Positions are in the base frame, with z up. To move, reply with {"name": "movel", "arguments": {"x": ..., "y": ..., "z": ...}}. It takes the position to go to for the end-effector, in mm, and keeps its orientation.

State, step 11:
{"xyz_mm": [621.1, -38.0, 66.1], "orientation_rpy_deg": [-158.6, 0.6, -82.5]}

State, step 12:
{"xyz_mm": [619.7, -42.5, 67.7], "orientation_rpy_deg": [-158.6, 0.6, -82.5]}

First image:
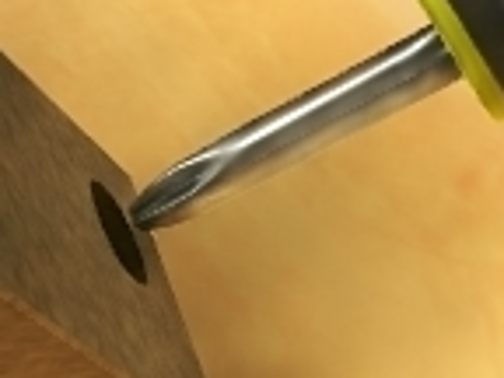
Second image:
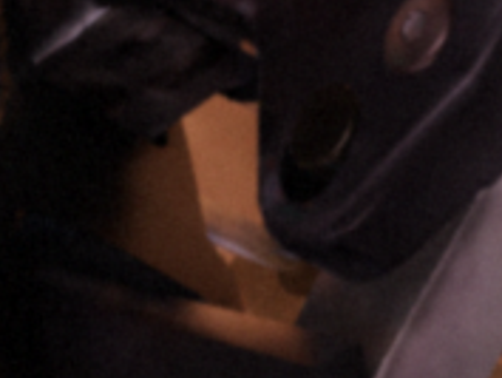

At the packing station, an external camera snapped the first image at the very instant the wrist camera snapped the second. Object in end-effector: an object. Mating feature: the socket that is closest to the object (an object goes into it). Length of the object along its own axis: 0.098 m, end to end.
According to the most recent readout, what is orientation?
[-158.6, 0.6, -82.5]

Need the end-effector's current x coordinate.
619.7
